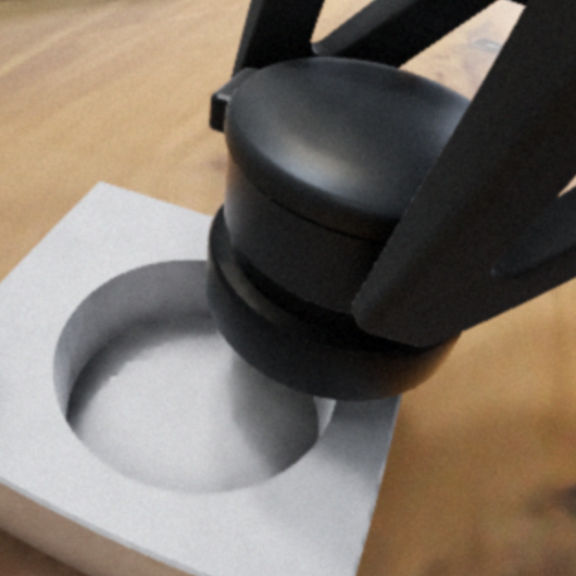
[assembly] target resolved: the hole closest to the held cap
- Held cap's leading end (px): (333, 295)
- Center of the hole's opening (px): (196, 359)
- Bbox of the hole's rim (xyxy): [52, 260, 338, 492]
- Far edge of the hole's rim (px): (225, 263)
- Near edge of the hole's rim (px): (158, 489)
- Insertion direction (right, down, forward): [-0.11, 0.78, 0.62]
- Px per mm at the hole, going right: 6.4
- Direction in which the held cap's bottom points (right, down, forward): [-0.10, 0.78, 0.62]
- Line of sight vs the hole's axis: 38°
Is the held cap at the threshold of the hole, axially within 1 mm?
No
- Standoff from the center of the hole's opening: 3.6 mm
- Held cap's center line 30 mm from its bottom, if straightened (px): (374, 145)
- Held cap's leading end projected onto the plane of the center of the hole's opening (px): (329, 310)
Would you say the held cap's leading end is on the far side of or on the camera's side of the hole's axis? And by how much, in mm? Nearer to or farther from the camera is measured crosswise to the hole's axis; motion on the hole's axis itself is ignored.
Far side, 16.2 mm
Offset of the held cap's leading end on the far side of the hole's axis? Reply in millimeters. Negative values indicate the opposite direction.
16.2
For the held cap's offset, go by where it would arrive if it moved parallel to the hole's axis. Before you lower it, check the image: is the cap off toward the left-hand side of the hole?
No
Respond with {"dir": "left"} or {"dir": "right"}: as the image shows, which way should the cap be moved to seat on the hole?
{"dir": "left"}
